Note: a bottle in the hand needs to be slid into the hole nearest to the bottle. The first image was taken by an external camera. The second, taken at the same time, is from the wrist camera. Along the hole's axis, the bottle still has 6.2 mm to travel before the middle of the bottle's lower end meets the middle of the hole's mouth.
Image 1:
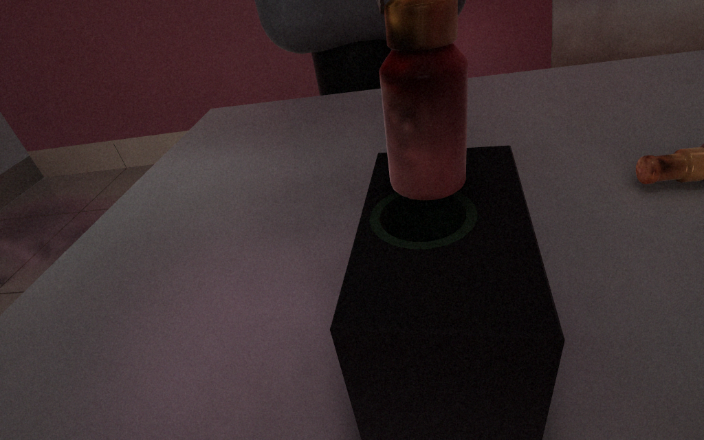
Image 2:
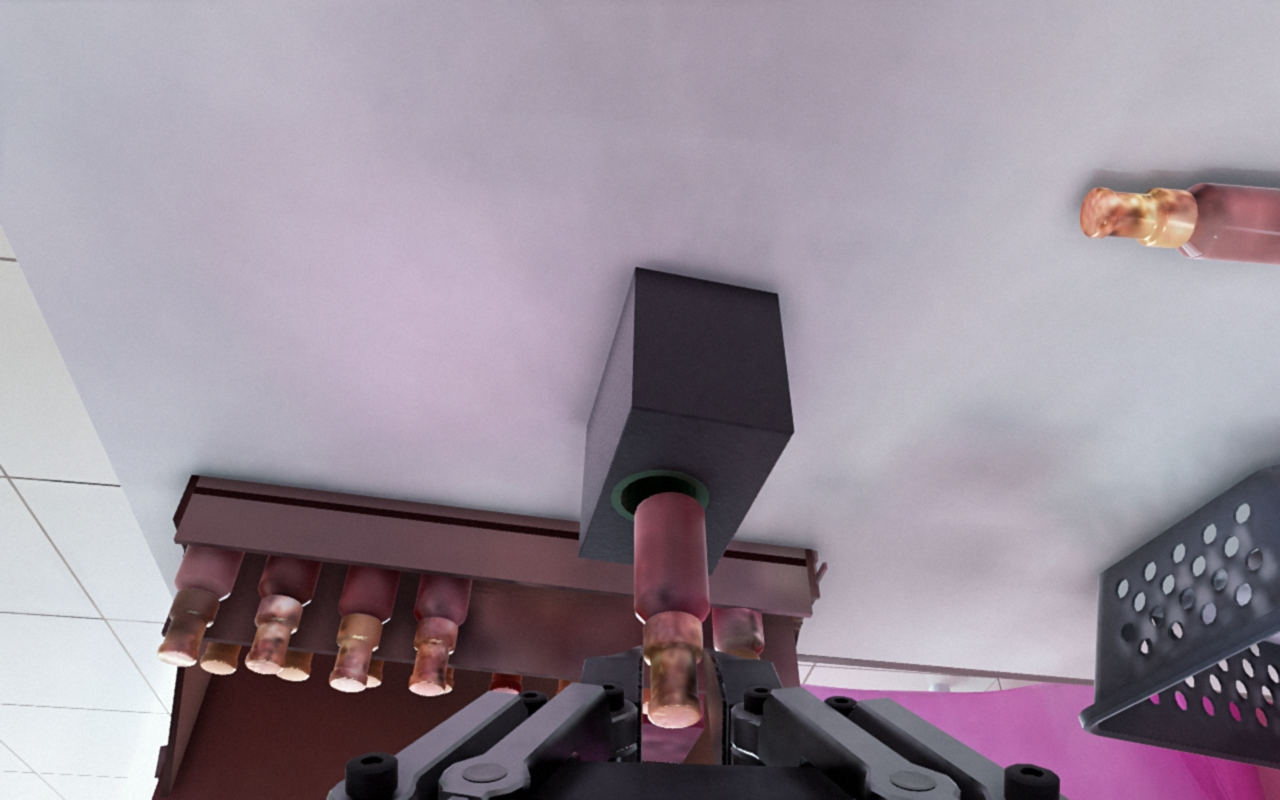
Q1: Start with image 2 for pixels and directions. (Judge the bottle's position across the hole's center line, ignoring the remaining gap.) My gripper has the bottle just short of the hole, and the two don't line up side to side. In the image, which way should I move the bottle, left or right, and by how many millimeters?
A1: Left, 3 mm
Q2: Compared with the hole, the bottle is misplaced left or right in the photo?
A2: Right
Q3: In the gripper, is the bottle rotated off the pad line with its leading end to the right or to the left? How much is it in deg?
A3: left, 1.2°
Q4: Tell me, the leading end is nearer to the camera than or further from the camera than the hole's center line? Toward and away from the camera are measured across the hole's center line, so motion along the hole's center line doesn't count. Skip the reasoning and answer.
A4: nearer
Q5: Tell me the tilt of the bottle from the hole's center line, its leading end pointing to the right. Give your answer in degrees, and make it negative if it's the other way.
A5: -1.2
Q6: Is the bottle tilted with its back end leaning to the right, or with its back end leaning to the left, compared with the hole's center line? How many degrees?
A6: right, 1.2°
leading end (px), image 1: (427, 184)
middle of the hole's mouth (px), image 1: (422, 214)
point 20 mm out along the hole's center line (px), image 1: (417, 144)
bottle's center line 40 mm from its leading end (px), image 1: (421, 14)
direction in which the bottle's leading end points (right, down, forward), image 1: [0.14, 0.82, 0.55]
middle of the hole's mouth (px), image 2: (660, 499)
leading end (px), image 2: (669, 509)
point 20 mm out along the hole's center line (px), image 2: (660, 561)
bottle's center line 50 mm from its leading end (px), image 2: (675, 684)
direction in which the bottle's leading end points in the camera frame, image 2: [-0.01, -0.74, 0.67]
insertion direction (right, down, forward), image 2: [0.02, -0.76, 0.65]
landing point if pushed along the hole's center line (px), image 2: (669, 491)
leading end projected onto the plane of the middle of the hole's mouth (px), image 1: (428, 204)
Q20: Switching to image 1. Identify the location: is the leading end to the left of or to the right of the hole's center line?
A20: right
